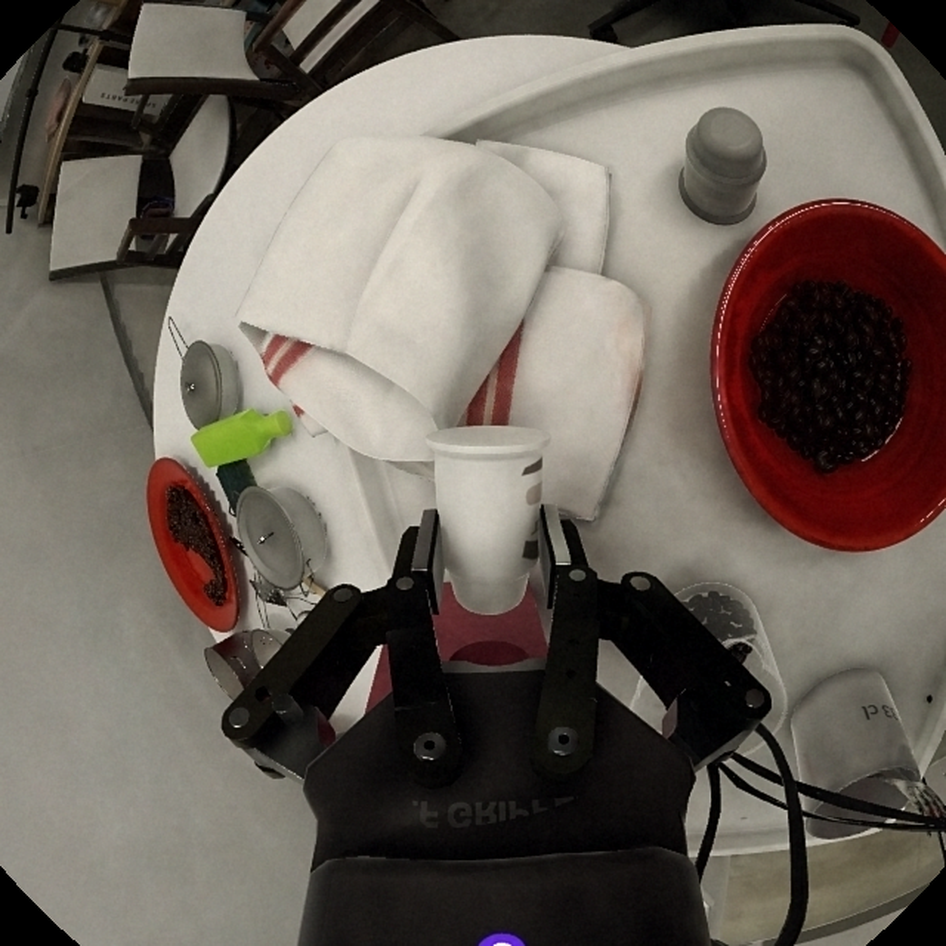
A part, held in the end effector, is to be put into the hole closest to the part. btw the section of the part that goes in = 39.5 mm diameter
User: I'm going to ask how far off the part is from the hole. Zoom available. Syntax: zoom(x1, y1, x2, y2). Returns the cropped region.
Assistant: zoom(250, 350, 710, 810)
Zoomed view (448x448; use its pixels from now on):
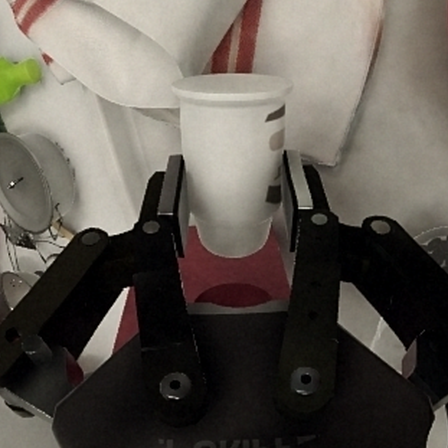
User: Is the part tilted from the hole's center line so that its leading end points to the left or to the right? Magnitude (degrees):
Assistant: 1° left
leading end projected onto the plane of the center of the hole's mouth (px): (236, 320)
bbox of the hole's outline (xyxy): [191, 283, 275, 335]
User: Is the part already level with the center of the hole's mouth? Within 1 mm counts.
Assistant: no
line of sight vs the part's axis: 58°
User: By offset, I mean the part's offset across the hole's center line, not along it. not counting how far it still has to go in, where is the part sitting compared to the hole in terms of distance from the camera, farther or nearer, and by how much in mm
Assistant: nearer, 10.6 mm
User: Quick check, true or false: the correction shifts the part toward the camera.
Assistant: False
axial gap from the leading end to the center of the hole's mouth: 44.6 mm
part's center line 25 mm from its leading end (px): (233, 193)
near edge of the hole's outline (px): (234, 335)
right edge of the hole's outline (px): (275, 305)
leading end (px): (233, 245)
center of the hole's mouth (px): (233, 307)
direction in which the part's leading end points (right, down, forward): [0.02, 0.97, 0.25]
